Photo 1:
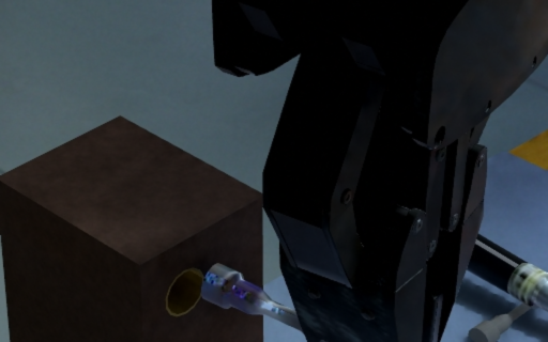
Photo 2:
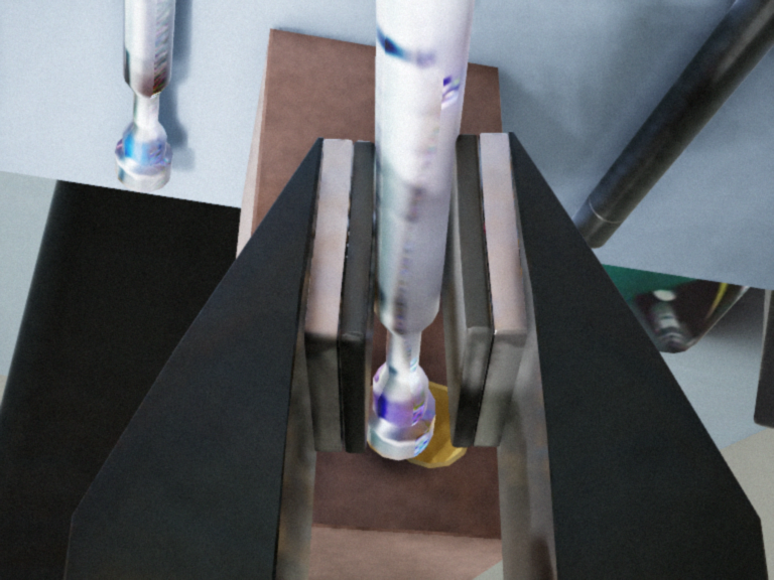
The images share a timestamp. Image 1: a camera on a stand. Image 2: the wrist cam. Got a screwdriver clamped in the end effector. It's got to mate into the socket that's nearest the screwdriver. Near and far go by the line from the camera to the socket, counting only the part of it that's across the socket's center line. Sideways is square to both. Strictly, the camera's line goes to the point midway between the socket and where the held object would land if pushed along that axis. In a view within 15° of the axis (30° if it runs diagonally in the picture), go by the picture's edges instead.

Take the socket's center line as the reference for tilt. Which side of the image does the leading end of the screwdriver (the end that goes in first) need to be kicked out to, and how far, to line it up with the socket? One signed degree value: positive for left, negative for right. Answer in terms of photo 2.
12°

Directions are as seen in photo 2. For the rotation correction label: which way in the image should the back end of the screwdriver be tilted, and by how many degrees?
Right, 12°

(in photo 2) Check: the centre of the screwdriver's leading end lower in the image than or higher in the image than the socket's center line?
lower

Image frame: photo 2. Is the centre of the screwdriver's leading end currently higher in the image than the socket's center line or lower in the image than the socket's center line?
lower

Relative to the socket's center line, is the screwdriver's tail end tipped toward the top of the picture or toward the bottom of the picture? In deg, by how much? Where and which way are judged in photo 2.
up, 5°

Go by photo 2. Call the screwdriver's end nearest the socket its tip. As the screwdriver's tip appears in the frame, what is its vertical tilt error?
Tip tilted down
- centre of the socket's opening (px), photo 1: (185, 292)
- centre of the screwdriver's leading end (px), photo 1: (211, 281)
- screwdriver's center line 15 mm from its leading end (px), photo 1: (259, 302)
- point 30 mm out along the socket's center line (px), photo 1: (265, 340)
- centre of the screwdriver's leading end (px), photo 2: (398, 427)
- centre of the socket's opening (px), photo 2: (428, 423)
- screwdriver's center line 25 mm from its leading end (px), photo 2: (402, 343)
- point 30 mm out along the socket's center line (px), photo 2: (491, 341)
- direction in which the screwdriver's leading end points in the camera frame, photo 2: [-0.01, 0.55, 0.83]
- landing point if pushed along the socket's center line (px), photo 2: (391, 436)
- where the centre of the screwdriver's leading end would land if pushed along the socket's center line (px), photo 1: (200, 274)
